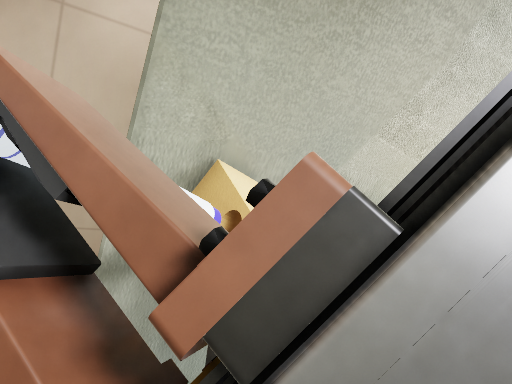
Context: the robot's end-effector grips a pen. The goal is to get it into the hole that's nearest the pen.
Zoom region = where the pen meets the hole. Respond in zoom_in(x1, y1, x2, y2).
zoom_in(180, 190, 280, 290)
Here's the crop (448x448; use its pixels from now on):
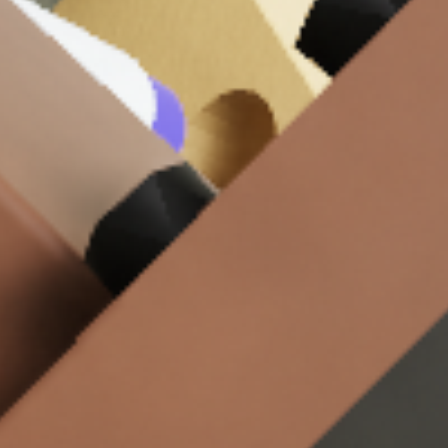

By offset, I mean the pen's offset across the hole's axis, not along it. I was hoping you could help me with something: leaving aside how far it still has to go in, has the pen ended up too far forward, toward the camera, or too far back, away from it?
back

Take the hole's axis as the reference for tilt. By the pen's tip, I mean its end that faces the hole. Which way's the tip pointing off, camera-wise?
Away from the camera.
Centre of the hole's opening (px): (219, 165)
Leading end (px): (136, 134)
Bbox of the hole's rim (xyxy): [165, 89, 276, 244]
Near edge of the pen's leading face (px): (181, 155)
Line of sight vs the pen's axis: 31.5°
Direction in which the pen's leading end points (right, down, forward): [0.36, 0.29, 0.88]
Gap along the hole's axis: 9 mm
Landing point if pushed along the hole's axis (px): (206, 165)
